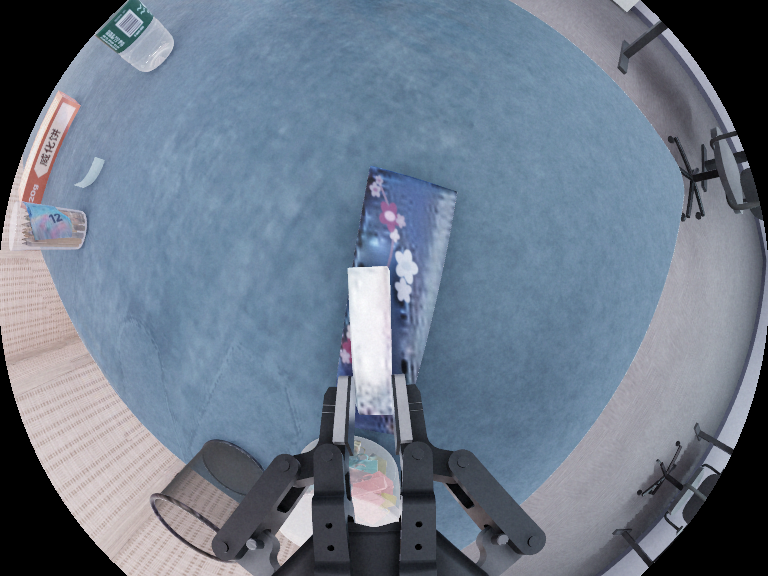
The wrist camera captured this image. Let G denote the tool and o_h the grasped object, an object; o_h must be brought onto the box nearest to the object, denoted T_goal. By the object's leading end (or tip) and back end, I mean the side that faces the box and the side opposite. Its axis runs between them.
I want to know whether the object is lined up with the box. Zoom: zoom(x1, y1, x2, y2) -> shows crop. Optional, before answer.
zoom(100, 70, 570, 540)
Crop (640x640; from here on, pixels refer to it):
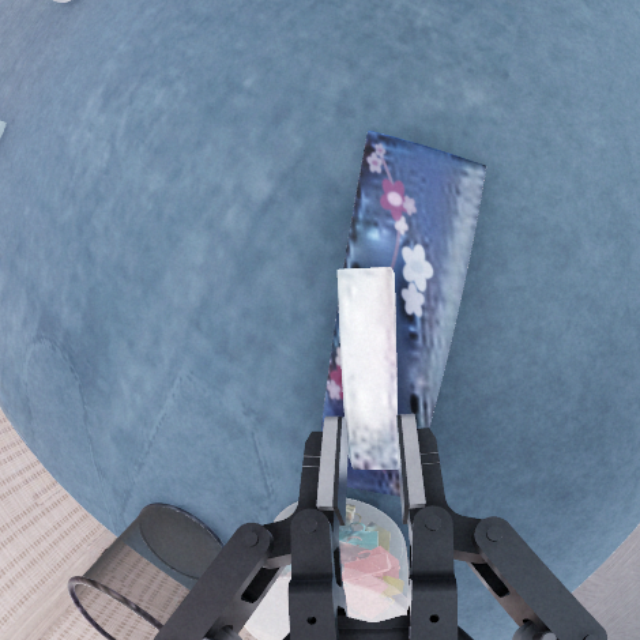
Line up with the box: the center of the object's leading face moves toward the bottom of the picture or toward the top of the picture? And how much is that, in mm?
Up, 15 mm
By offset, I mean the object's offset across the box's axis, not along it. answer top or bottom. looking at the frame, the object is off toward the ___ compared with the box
bottom
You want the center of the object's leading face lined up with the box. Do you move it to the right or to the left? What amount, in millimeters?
Right, 9 mm
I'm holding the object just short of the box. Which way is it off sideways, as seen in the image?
Left.
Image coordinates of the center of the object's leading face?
[369, 371]
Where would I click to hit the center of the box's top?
[390, 327]
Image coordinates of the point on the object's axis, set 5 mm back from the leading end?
[369, 374]
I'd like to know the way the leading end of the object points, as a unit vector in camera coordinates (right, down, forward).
[-0.02, -0.06, 1.00]
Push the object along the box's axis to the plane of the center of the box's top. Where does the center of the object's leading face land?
[370, 360]
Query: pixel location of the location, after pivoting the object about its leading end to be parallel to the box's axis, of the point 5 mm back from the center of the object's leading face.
[368, 374]
